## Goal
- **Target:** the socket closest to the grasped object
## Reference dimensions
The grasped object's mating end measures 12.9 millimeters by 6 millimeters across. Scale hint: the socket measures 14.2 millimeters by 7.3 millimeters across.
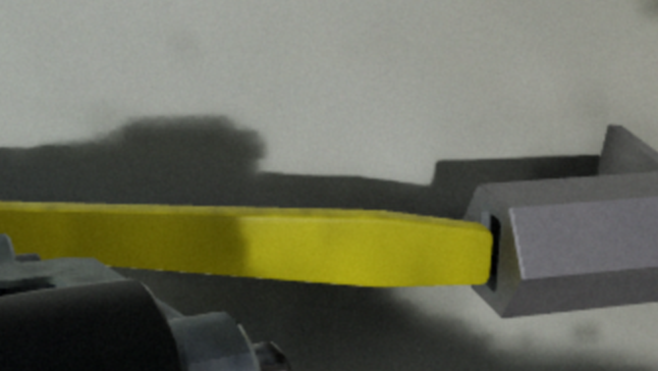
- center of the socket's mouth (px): [489, 250]
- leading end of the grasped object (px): [487, 253]
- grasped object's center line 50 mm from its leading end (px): [213, 238]
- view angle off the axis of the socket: 64°
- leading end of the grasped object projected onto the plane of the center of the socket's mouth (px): [498, 253]
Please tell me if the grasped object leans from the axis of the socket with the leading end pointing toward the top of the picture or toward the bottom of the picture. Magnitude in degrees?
down, 8°
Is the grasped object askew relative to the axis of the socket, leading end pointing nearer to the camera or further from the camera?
nearer
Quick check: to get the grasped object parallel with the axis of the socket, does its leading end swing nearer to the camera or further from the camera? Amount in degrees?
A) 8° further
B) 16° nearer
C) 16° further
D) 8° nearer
A
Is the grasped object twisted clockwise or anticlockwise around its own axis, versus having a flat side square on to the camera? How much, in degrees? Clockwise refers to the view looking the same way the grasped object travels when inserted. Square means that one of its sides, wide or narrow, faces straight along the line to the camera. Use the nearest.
clockwise, 17°
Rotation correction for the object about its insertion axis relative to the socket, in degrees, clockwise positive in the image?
+6
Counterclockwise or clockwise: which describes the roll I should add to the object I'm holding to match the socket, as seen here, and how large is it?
Clockwise, 6°.
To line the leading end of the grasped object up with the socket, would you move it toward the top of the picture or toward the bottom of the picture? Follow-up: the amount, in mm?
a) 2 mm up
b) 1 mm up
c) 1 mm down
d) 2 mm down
b
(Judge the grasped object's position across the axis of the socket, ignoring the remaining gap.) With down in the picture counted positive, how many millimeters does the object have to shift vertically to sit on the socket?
-1 mm
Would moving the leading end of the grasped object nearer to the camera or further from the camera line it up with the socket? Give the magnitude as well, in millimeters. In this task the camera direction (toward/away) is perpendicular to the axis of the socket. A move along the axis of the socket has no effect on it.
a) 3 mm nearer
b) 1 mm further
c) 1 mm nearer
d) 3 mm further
d
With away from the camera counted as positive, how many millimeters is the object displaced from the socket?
-3 mm
